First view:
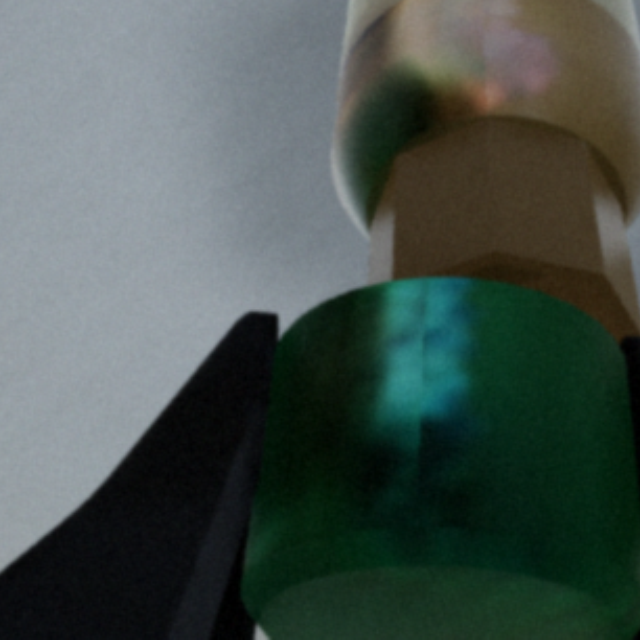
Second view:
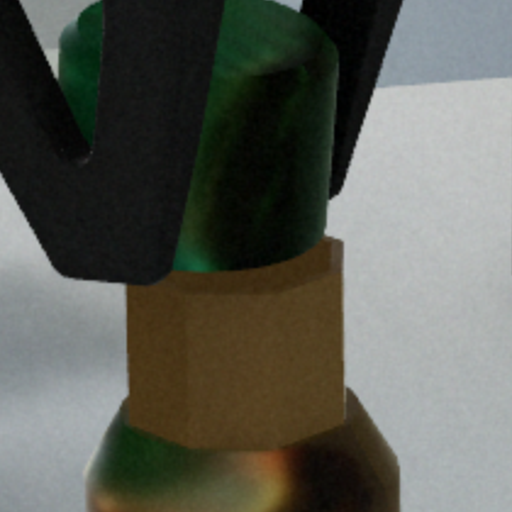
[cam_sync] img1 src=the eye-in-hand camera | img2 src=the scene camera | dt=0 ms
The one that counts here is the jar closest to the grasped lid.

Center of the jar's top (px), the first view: (502, 349)
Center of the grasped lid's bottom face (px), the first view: (447, 380)
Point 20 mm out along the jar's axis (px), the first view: (514, 534)
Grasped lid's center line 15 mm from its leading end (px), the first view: (447, 538)
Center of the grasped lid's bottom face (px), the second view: (188, 216)
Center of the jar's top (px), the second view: (234, 255)
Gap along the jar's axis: 6.1 mm
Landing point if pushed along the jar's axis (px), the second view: (190, 265)
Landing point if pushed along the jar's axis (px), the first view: (446, 330)

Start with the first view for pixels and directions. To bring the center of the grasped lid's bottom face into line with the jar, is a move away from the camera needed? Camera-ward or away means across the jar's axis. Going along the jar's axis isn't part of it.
Yes

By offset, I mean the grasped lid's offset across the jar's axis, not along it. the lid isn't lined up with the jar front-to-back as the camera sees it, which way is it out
forward, toward the camera

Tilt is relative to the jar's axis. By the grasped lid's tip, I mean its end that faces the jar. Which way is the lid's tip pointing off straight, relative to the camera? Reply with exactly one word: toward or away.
toward

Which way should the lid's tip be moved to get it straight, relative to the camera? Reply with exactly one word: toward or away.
away
